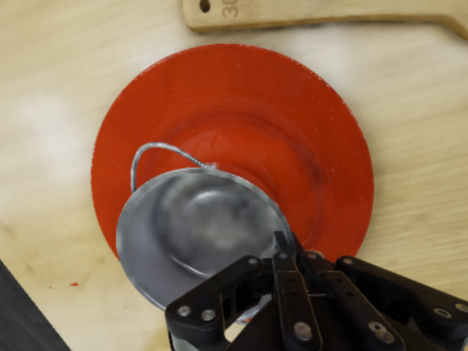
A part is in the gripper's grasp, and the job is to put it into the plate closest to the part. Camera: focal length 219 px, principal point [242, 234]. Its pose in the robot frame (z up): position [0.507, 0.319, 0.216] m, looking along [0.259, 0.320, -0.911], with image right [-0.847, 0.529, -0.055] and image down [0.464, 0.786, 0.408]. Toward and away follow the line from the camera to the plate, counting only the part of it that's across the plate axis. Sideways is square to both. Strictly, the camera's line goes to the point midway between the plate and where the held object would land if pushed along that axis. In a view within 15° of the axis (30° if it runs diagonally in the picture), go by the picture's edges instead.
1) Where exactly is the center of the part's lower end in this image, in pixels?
[217, 227]
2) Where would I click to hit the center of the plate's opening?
[228, 217]
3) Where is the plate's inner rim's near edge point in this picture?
[288, 63]
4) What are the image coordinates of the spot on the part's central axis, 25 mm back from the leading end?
[212, 239]
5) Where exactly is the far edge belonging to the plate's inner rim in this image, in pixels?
[192, 311]
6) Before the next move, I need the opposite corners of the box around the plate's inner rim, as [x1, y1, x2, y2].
[95, 50, 369, 317]
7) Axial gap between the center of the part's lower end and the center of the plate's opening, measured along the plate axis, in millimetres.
Hard to tell at this size: probably 5 to 27 mm. A closer look would help.
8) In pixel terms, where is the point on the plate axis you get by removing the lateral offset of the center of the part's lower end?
[227, 221]
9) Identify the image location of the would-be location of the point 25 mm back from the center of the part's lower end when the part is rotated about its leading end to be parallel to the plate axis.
[212, 239]
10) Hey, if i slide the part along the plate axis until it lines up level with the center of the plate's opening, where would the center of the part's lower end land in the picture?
[219, 223]
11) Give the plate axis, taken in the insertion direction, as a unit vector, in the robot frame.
[0.00, 0.00, -1.00]
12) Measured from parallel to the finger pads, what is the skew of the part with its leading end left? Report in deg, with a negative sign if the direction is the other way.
-4
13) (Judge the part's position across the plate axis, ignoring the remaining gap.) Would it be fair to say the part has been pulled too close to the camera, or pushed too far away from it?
pushed
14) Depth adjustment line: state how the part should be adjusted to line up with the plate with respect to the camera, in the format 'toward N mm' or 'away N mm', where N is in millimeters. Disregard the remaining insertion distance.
toward 9 mm
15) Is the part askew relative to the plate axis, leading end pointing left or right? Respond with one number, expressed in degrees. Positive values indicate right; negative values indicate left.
-1
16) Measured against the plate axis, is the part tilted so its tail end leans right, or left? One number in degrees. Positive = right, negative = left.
1
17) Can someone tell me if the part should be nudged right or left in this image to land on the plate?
It should be nudged right.
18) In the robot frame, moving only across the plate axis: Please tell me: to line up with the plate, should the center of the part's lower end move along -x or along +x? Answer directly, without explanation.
-x
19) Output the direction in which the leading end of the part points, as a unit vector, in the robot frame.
[-0.01, -0.02, -1.00]
